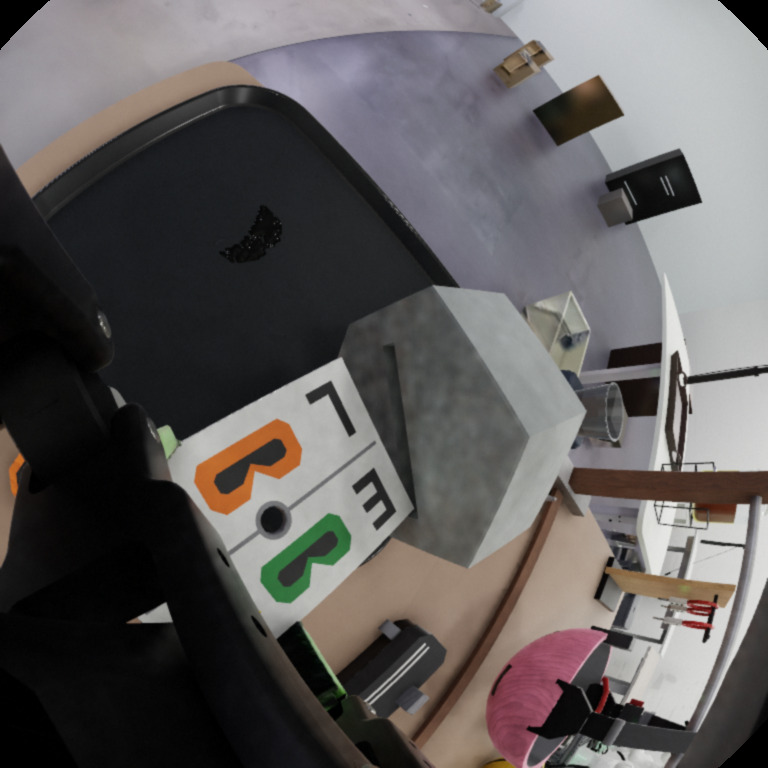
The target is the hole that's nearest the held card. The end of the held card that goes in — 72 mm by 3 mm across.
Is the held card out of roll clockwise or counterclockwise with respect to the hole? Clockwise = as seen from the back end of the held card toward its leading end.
Counterclockwise
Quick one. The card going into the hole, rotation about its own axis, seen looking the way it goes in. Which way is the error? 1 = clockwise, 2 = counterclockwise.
2
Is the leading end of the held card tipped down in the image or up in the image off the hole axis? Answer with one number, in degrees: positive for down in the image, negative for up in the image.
-20
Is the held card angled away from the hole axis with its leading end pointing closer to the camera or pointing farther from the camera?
Farther
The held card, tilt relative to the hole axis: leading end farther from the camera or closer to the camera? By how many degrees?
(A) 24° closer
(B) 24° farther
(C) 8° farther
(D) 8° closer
C
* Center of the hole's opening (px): [401, 433]
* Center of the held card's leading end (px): [378, 438]
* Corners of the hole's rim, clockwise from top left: [382, 345], [393, 342], [418, 519], [406, 515]
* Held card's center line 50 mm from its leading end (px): [283, 511]
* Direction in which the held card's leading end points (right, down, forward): [0.61, -0.40, 0.68]
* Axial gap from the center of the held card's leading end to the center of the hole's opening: 11.9 mm
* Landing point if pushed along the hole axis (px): [401, 432]
